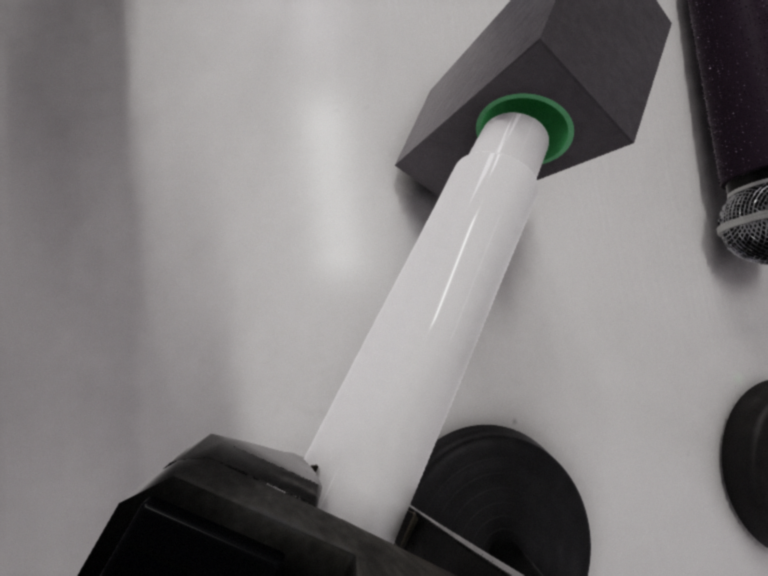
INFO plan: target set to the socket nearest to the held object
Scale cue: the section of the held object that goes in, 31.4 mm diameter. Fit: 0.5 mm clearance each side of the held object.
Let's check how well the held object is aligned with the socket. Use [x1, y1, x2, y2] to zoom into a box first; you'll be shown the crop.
[260, 0, 720, 460]
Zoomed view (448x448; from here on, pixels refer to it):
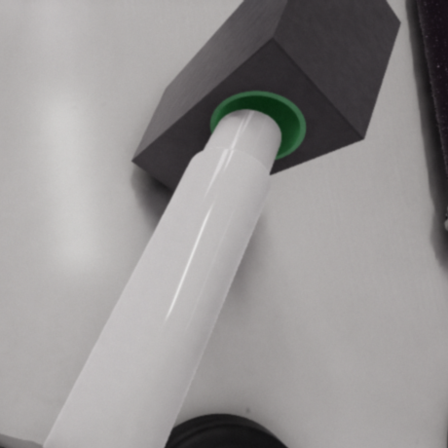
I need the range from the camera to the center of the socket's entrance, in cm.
14.4 cm
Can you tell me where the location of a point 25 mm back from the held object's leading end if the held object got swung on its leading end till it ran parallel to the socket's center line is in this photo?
(226, 189)
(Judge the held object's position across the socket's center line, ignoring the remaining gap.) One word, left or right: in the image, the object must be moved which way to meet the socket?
right
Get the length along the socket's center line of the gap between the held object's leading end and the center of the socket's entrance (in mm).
4.4
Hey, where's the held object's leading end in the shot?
(247, 135)
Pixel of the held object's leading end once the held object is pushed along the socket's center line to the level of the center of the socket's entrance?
(251, 126)
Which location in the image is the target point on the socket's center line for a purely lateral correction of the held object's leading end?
(251, 139)
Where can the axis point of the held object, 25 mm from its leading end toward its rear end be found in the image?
(223, 186)
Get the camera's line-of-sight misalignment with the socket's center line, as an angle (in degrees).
48
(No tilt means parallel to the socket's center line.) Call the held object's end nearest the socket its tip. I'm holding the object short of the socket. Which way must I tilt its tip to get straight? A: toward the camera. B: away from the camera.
A
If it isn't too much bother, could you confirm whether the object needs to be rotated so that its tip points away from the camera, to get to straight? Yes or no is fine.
No
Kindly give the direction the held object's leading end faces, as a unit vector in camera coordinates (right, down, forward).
[0.45, -0.87, 0.20]
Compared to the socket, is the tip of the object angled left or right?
Right.
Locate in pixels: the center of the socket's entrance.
(254, 130)
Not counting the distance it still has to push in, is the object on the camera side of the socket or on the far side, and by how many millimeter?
On the camera side, 1.9 mm.
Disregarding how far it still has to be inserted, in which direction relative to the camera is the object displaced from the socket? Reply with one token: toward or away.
toward
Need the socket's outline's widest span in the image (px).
86
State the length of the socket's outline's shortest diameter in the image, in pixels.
63
